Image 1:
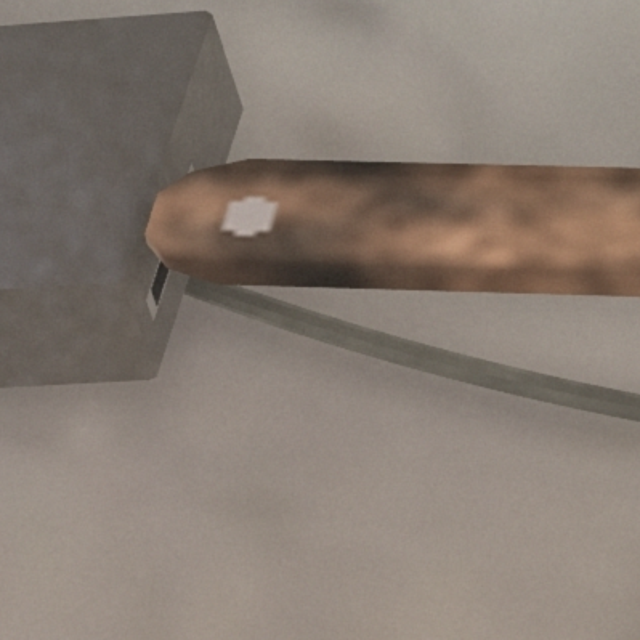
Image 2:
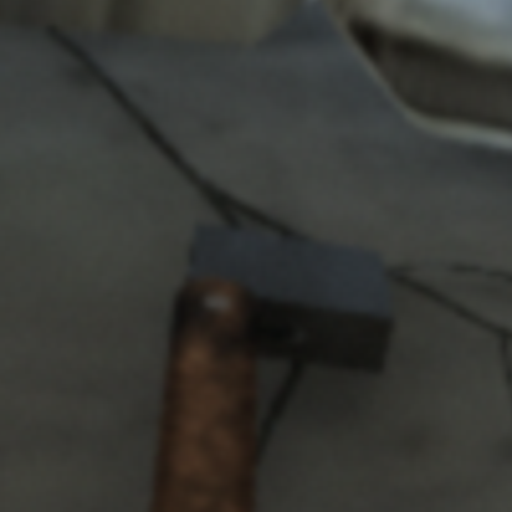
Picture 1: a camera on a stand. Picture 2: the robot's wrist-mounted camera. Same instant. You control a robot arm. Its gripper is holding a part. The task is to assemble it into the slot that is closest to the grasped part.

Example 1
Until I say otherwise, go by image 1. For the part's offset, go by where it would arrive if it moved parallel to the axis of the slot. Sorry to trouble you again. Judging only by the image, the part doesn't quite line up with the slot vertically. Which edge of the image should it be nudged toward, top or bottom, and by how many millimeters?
Bottom, 1.7 mm
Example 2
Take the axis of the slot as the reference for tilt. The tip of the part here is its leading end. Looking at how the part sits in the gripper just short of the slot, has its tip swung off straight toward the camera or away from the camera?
Its tip has swung 4° toward the camera.
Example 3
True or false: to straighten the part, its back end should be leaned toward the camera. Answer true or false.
true
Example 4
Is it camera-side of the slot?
Yes.
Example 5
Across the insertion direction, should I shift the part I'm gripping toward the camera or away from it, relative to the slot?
I should shift it away from the camera.
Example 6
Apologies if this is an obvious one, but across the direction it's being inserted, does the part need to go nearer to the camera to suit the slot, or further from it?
further
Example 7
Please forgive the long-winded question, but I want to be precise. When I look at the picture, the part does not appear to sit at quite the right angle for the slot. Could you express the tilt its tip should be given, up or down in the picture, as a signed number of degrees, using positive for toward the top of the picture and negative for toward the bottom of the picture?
-5°
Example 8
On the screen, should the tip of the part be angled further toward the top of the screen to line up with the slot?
No
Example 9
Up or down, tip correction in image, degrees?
Down 5°
